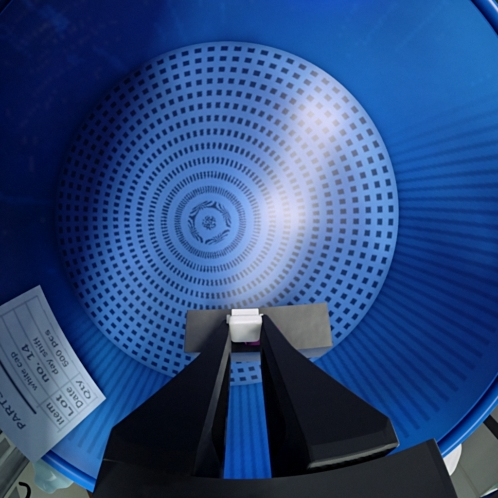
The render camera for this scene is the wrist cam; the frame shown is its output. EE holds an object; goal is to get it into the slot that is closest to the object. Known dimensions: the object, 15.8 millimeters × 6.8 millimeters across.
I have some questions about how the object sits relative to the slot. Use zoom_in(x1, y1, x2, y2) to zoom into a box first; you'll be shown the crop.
zoom_in(180, 270, 300, 390)
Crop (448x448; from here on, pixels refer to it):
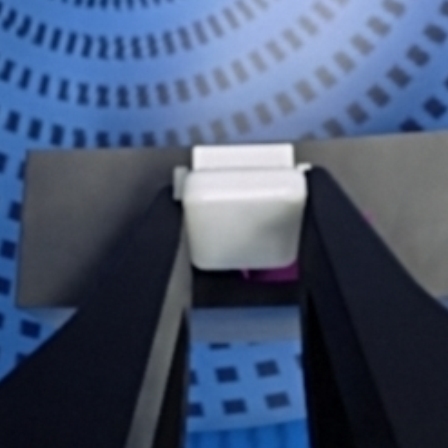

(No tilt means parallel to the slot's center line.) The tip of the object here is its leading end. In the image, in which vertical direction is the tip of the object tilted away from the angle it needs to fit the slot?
Down

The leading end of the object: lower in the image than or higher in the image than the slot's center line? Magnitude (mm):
0 mm

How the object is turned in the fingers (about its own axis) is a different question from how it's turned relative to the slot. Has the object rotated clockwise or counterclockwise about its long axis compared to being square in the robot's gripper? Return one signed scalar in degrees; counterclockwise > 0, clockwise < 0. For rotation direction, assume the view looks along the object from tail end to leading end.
+1

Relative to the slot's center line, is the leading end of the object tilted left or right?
Left

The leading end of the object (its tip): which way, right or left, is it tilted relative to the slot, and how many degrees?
Left, 7°

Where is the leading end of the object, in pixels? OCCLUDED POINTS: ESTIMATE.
[242, 247]

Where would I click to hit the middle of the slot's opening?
[297, 251]

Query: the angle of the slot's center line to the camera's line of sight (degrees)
13

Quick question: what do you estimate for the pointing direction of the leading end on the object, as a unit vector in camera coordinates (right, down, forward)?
[-0.02, 0.66, 0.75]

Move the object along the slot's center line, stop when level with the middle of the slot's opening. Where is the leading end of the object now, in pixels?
[247, 254]

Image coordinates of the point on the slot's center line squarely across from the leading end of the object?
[295, 243]
